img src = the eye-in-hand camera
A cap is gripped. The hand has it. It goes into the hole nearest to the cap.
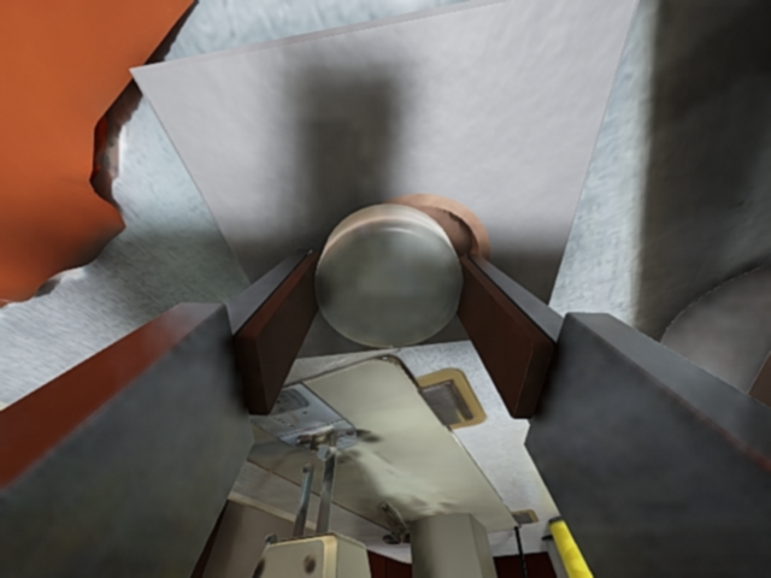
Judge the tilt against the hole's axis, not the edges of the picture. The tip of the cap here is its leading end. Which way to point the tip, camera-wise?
Toward the camera.
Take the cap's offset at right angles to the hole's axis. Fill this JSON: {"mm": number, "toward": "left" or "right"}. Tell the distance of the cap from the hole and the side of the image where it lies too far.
{"mm": 9, "toward": "left"}
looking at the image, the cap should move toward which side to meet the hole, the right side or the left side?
the right side
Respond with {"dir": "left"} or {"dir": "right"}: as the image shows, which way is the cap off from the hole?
{"dir": "left"}
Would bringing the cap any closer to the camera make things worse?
Yes
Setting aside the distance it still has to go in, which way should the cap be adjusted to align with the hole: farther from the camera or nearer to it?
Farther
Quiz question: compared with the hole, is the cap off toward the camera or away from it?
Toward it
